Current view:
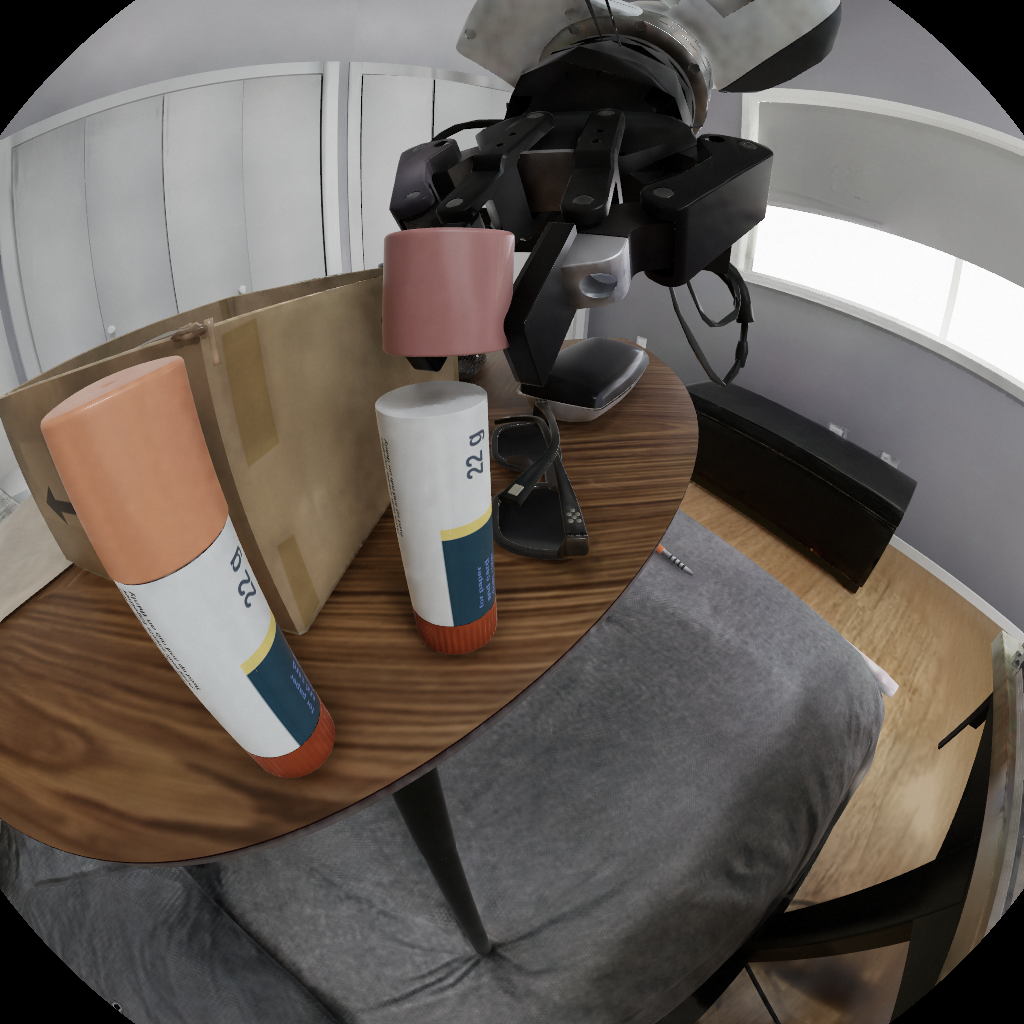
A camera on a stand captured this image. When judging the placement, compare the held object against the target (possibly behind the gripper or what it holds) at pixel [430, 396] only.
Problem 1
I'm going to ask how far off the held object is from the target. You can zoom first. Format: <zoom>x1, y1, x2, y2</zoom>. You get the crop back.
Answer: <zoom>290, 130, 650, 490</zoom>
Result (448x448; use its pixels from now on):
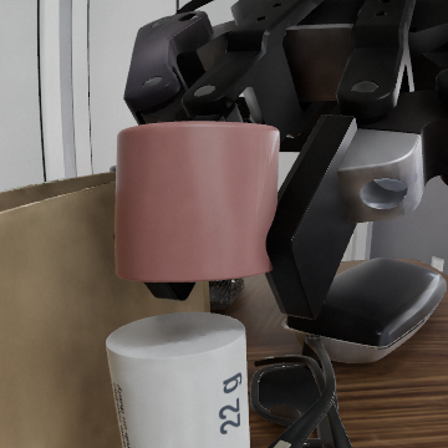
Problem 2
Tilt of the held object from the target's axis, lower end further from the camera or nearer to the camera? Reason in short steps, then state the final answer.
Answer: If it were straight, the held object would be seen about 78° from end-on
It's seen about 81° from end-on
Its top leans 81 - 78 = 3° further from the camera, so its lower end points nearer to the camera
So: Nearer
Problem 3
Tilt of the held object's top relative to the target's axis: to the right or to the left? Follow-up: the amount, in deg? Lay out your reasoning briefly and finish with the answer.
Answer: Lower end at (195, 268)
20 mm back along its center line: (193, 154)
If it were straight, that would be at (189, 154)
The difference has a component of 3.9 px to the right
At about 6.09 px/mm, that's 3.9 / 6.09 = 0.6 mm
Its top leans asin(0.6 / 20) = 2° that way, so its lower end points to the left
So: Right, 2 degrees
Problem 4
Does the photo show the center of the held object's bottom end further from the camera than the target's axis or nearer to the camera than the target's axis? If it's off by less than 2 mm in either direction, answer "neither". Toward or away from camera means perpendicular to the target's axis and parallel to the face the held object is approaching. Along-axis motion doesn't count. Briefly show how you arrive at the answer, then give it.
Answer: Lower end at (195, 268), target at (174, 332)
Gap along the axis ≈ 13.3 mm
Pushed straight on, it lands at (200, 339)
Its miss has a component of 9.8 px nearer to the camera
Scale that way ≈ 1.71 px/mm
Offset = 9.8 / 1.71 = 5.7 mm
So: Nearer
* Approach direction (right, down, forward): [0.01, 0.83, 0.56]
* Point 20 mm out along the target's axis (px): (166, 228)
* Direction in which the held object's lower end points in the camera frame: [-0.01, 0.86, 0.51]
